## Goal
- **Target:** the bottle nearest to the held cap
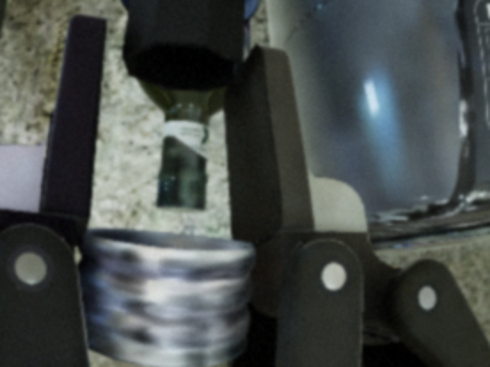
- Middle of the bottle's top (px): (183, 69)
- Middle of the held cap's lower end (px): (167, 238)
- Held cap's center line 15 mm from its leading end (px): (159, 322)
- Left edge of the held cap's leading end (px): (80, 228)
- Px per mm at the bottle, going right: 5.2
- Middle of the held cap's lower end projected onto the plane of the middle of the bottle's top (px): (182, 65)

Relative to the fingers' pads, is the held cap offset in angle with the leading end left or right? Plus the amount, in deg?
0 deg

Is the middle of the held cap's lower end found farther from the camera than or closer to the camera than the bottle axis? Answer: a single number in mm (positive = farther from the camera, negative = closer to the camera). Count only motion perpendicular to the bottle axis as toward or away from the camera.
-2

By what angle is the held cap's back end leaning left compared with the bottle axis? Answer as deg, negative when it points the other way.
+1

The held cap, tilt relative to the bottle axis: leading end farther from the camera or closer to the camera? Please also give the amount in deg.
Closer, 8 deg

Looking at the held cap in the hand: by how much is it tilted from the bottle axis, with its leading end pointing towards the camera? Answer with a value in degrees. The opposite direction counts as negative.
+8
